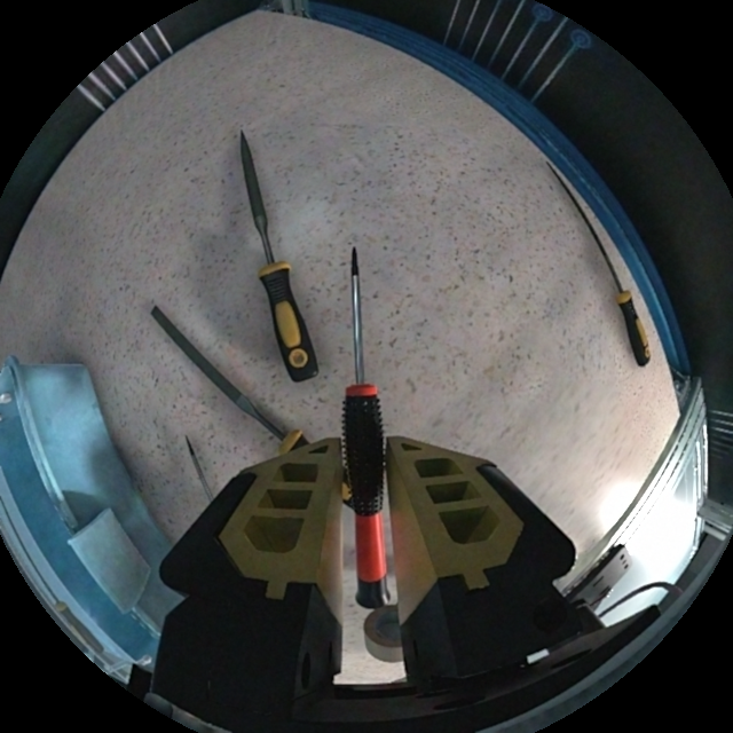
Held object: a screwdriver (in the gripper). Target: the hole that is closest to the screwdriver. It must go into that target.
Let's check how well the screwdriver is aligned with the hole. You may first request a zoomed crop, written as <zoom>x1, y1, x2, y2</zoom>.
<zoom>250, 510, 440, 700</zoom>
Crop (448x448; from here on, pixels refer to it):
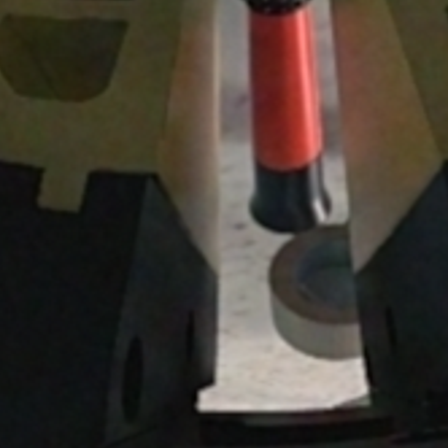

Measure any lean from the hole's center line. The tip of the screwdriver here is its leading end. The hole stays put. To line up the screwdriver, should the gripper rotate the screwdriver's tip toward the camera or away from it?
Rotate the tip 4° away from the camera.

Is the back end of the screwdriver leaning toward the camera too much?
No

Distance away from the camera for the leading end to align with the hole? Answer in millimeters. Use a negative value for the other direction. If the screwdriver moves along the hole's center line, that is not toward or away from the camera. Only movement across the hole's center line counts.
6

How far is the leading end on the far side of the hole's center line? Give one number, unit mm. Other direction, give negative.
-6

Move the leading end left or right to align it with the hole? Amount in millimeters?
10 mm right

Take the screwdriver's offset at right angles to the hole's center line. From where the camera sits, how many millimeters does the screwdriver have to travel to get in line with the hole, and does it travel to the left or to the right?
10 mm, to the right

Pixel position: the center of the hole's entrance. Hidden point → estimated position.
x=340, y=271

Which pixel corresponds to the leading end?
x=290, y=210

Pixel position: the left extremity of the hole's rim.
x=295, y=272

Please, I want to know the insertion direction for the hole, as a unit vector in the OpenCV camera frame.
[0.04, 1.00, 0.05]

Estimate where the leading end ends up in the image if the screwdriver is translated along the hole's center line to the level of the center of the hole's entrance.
x=295, y=293

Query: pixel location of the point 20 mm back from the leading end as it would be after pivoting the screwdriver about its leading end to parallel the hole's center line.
x=286, y=142

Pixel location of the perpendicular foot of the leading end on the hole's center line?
x=341, y=186
